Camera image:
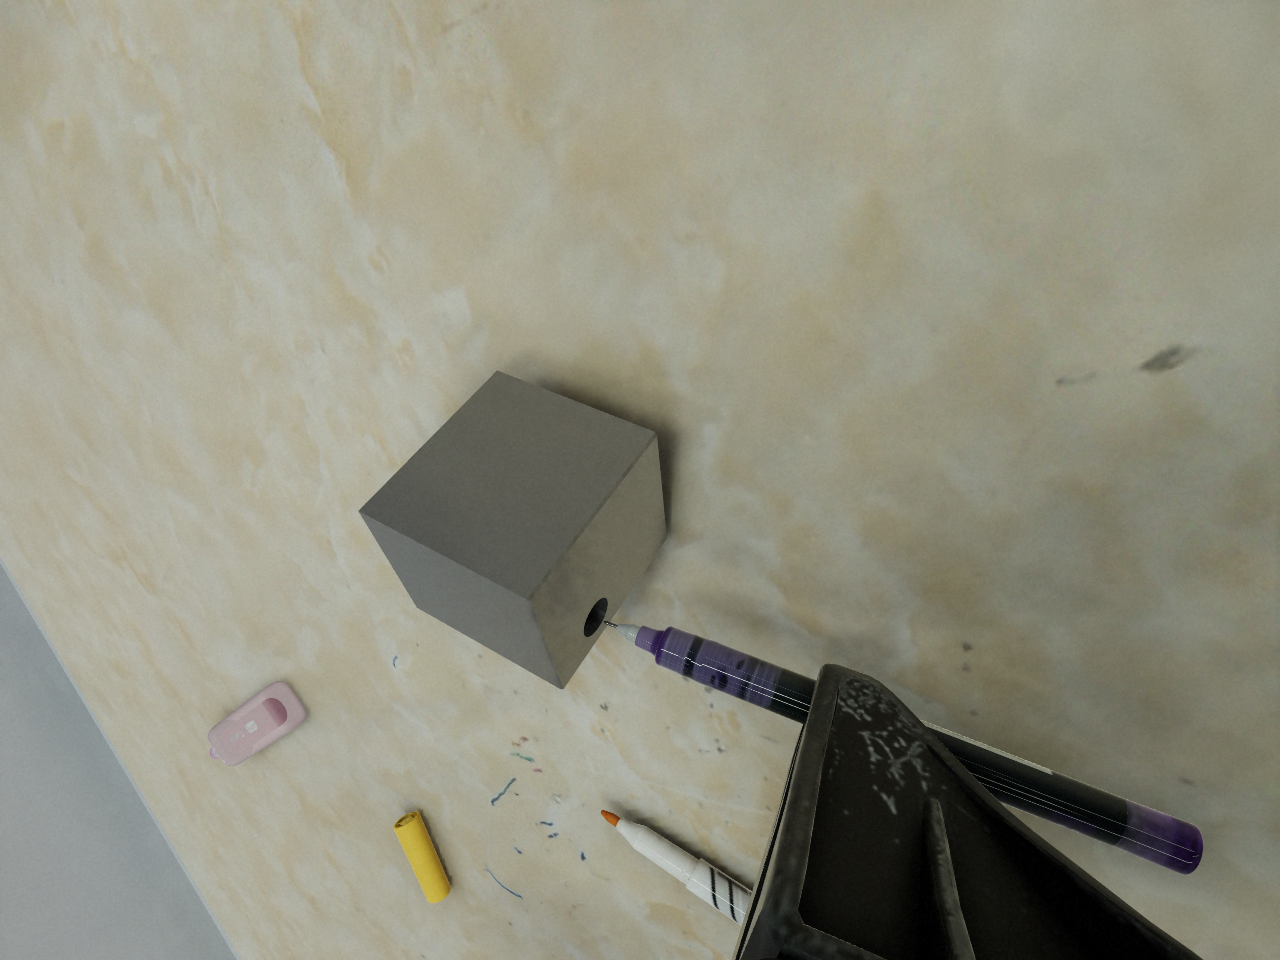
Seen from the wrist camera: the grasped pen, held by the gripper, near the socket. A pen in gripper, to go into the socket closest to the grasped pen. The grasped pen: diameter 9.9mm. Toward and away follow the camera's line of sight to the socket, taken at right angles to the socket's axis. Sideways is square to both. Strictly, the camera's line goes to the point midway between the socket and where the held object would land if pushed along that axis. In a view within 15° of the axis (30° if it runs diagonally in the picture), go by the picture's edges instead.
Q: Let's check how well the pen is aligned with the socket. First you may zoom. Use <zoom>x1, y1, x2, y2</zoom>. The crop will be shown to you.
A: <zoom>560, 500, 780, 720</zoom>
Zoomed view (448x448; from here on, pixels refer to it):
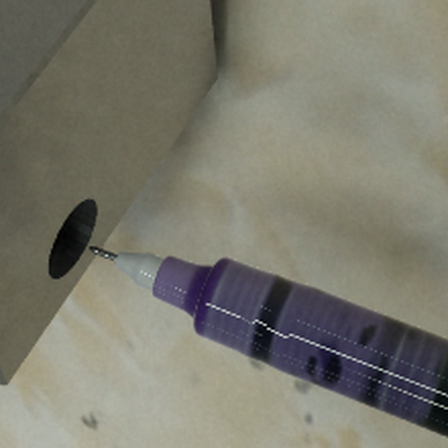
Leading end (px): [89, 247]
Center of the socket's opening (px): [73, 238]
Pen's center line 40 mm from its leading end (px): [424, 378]
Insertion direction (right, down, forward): [-0.85, -0.36, 0.38]
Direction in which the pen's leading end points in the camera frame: [-0.92, -0.30, 0.26]
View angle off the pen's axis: 76°
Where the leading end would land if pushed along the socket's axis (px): [49, 227]
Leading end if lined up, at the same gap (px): [111, 258]

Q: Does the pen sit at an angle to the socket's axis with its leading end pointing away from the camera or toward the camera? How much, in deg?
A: Toward, 6°

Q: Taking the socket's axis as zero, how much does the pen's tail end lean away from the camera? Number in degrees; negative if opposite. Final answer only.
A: 6

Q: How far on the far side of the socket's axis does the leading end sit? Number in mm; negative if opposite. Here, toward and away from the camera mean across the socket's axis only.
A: -8
